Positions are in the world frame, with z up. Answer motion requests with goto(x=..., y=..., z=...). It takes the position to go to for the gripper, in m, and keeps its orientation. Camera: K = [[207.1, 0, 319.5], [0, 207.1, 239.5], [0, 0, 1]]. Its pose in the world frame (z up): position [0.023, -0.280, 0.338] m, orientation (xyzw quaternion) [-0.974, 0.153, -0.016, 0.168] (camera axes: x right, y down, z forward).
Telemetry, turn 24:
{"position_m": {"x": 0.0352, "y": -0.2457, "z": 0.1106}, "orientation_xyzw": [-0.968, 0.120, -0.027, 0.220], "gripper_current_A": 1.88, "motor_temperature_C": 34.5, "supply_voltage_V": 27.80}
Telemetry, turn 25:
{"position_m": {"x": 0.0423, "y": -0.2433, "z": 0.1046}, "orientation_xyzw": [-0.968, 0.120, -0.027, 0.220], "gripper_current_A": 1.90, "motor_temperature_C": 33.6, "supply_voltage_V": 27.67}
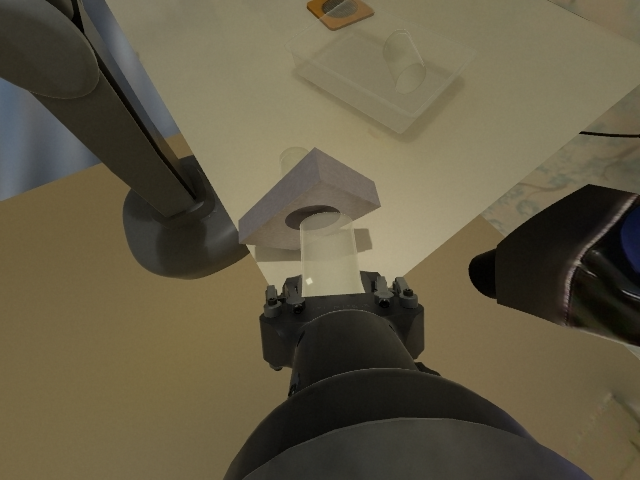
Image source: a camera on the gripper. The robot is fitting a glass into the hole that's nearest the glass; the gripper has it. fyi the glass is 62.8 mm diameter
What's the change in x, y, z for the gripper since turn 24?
{"x": 0.0071, "y": 0.0024, "z": -0.0060}
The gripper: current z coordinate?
0.1046 m
